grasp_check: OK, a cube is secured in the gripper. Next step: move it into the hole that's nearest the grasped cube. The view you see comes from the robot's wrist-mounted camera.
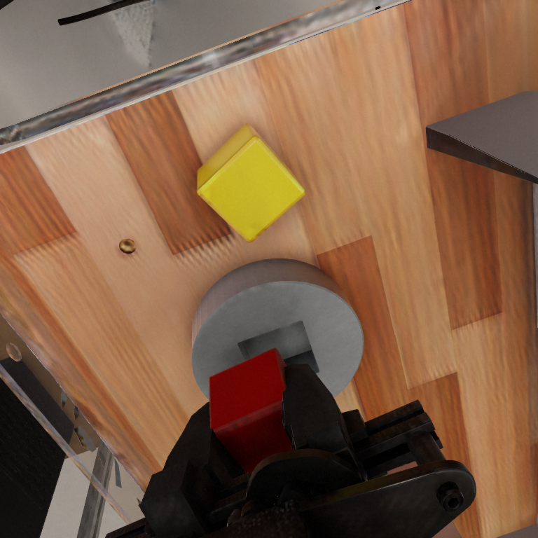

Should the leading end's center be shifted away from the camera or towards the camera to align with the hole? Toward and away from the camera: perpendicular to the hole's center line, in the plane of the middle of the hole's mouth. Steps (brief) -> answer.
Leading end at (257, 385), hole at (280, 358)
Gap along the axis ≈ 27.0 mm
Pushed straight in, it lands at (250, 344)
Its miss has a component of 20.0 px towards the camera
Scale that way ≈ 1.74 px/mm
Offset = 20.0 / 1.74 = 11.5 mm
=> Away
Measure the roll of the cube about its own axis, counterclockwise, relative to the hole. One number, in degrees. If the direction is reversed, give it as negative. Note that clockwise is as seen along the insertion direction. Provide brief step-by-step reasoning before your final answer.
Across its leading end, its midline runs from (225, 400) to (290, 371)
Matched to the hole, that would run from (224, 397) to (291, 374)
So it's rolled about 6° counterclockwise
=> 6
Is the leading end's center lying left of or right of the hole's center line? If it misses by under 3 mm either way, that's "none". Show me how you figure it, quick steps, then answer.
Leading end at (257, 385), hole at (280, 358)
Gap along the axis ≈ 27.0 mm
Pushed straight in, it lands at (250, 344)
Its miss has a component of 26.1 px left
Scale that way ≈ 2.2 px/mm
Offset = 26.1 / 2.2 = 11.9 mm
=> Left
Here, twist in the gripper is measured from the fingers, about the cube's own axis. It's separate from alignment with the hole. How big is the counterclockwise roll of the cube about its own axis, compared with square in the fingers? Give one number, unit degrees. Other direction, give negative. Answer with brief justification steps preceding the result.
Across its leading end, its midline runs from (225, 400) to (290, 371)
Square in the fingers, that would run from (226, 400) to (289, 371)
So it's rolled about 1° clockwise
=> -1
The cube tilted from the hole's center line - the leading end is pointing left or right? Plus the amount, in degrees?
0°
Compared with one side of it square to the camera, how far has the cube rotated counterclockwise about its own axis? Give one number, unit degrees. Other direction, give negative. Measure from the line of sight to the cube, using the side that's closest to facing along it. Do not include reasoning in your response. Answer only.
17
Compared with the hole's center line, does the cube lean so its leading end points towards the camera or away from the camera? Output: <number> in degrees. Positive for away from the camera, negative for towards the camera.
-1
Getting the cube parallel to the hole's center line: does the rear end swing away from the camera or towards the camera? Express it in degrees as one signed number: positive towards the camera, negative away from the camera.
1
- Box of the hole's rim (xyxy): [237, 319, 320, 393]
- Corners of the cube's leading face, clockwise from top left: (208, 375), (275, 344), (304, 395), (241, 423)
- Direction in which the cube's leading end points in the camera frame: [-0.14, -0.47, 0.87]
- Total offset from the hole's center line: 16.5 mm
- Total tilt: 1°
